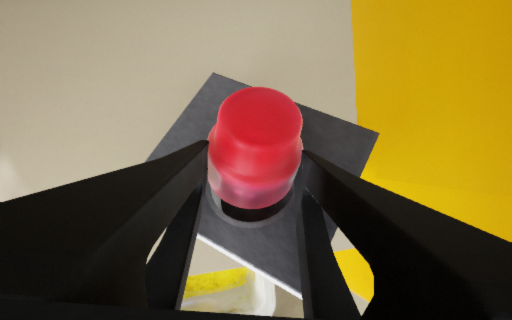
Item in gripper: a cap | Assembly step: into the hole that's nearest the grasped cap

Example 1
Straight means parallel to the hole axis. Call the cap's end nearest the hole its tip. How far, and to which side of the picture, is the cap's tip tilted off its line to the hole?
16° to the left
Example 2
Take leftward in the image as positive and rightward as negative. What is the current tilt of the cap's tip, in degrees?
16°
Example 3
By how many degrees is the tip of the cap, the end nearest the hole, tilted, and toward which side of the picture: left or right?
16° to the left
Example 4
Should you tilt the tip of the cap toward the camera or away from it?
away
